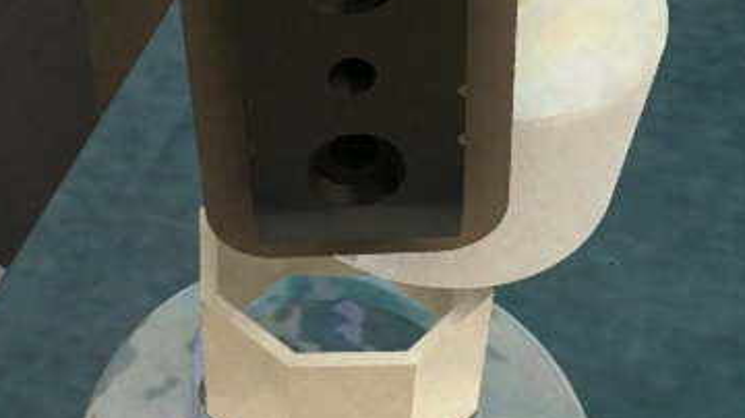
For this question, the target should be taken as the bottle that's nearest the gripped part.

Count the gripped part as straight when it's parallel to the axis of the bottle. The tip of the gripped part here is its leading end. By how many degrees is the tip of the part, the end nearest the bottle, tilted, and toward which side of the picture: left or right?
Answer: 6.1° to the left
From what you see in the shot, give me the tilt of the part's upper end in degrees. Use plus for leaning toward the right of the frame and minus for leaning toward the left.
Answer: 6.1°
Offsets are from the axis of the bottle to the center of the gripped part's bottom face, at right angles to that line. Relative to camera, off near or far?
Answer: Far
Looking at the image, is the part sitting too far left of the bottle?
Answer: No
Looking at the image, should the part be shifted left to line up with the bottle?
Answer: Yes
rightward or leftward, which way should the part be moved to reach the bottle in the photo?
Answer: leftward
